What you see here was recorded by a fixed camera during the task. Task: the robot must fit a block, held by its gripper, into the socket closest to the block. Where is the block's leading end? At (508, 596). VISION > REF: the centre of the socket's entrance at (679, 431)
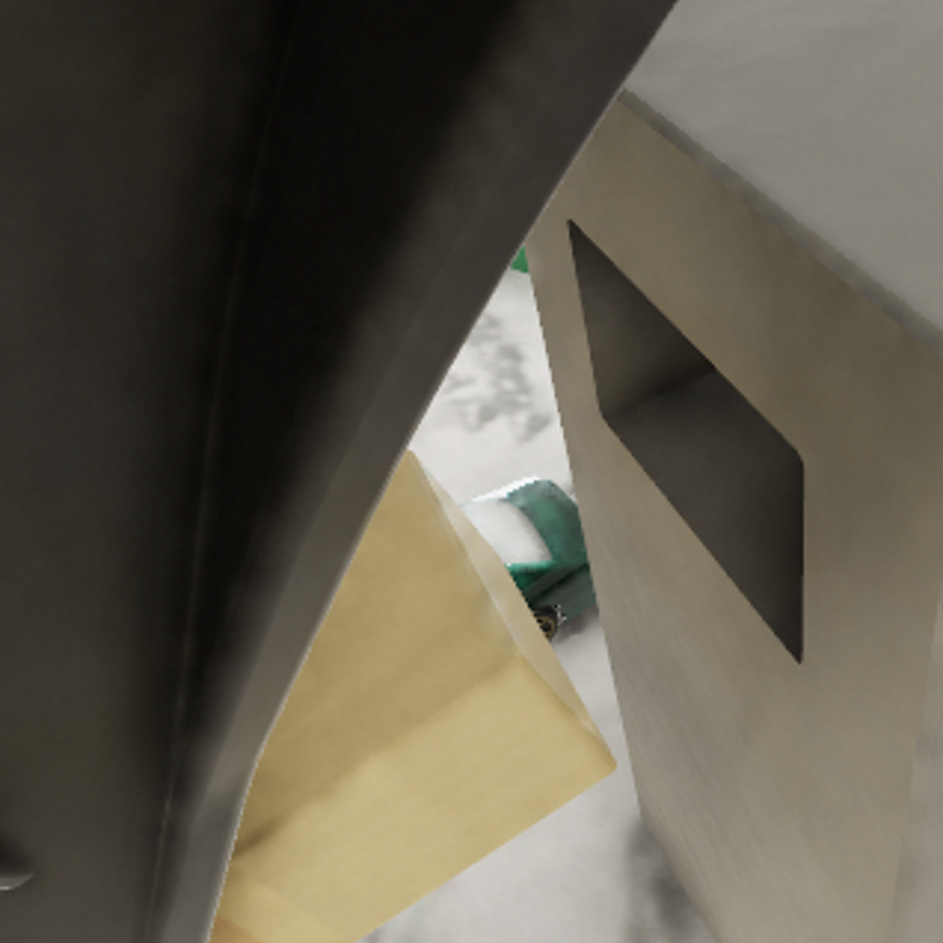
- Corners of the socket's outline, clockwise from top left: (566, 214), (804, 457), (802, 668), (600, 415)
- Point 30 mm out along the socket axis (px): (247, 623)
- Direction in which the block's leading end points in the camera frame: [0.81, -0.57, -0.15]
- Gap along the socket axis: 13 mm
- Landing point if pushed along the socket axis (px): (677, 520)
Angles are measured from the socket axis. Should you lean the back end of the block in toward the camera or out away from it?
toward
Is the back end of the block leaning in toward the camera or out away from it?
away
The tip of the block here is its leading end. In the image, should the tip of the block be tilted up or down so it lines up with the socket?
down
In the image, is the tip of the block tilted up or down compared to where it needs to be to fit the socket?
up
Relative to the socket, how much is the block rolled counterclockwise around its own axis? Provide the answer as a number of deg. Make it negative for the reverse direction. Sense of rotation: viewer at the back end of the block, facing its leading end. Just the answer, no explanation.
6
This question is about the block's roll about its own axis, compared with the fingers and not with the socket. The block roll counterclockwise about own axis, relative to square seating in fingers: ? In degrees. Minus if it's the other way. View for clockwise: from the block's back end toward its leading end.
8
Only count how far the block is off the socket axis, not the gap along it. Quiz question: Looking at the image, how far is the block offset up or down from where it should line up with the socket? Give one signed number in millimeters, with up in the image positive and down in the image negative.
-5 mm
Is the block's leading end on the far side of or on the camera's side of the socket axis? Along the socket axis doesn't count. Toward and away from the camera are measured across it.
Far side
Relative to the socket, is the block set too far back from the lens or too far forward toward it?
Too far back from the lens, 8 mm.
